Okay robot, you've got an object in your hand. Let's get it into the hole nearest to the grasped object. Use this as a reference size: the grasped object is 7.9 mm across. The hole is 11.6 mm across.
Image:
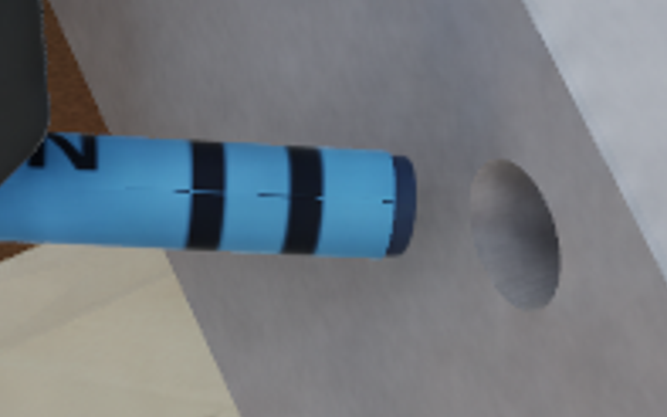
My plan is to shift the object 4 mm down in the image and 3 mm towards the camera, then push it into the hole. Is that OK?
Not yet. Swing the object's rear end 20° down in the image and 15° towards the camera, pivoting on its leading end. Then make that move, and slide it straight in.

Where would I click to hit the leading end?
(407, 206)

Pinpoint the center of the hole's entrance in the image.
(513, 235)

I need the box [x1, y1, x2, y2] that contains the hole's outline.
[469, 158, 560, 311]

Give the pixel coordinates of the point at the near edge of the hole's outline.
(554, 223)

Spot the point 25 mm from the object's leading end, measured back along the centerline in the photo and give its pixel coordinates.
(66, 188)

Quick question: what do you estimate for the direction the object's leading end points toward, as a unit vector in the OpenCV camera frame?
[0.99, 0.03, 0.14]

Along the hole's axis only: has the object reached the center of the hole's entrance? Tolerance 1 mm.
no

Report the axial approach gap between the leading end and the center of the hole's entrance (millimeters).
6 mm

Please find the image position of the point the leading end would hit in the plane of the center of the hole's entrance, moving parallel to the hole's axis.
(477, 184)
